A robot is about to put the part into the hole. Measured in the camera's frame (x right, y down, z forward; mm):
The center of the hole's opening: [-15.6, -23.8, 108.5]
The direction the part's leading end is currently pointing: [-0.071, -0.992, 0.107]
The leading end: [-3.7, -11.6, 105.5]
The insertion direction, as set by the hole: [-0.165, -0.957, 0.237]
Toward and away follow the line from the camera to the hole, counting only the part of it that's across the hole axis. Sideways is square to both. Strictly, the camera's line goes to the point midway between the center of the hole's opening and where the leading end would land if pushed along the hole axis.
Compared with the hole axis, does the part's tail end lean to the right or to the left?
left

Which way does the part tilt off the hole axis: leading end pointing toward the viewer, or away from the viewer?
toward

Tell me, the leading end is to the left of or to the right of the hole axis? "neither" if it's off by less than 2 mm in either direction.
right
